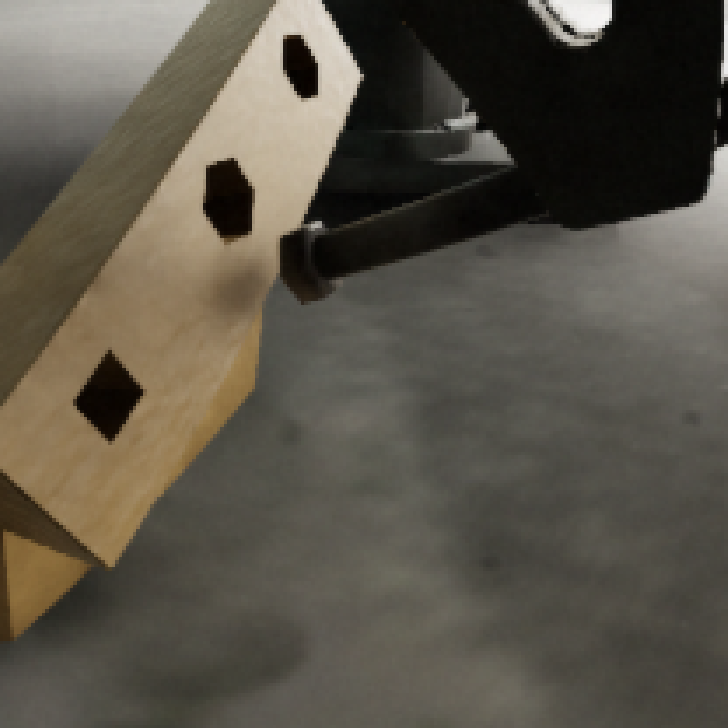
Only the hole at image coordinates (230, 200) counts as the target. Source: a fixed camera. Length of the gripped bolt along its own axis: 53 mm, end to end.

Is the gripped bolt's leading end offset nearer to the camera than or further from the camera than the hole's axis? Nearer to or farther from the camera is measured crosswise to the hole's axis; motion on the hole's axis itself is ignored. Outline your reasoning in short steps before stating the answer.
Leading end at (296, 266), hole at (230, 200)
Gap along the axis ≈ 4.4 mm
Pushed straight in, it lands at (265, 269)
Its miss has a component of 27.1 px further from the camera
Scale that way ≈ 4.97 px/mm
Offset = 27.1 / 4.97 = 5.5 mm
=> further

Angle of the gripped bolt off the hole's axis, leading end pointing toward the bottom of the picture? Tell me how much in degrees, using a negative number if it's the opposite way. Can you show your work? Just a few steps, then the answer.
Leading end at (296, 266)
20 mm back along its center line: (450, 218)
If it were straight, that would be at (457, 246)
The difference has a component of 28.9 px toward the top of the picture
At about 10.06 px/mm, that's 28.9 / 10.06 = 2.9 mm
Its tail end leans asin(2.9 / 20) = 8° that way, so its leading end points toward the bottom of the picture
=> 8

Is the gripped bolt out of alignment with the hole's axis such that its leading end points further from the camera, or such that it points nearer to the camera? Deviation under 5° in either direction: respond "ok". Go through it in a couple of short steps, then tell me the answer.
If it were straight, the gripped bolt would be seen about 58° from end-on
It's seen about 56° from end-on
Its tail end leans 58 - 56 = 2° nearer to the camera, so its leading end points further from the camera
=> ok
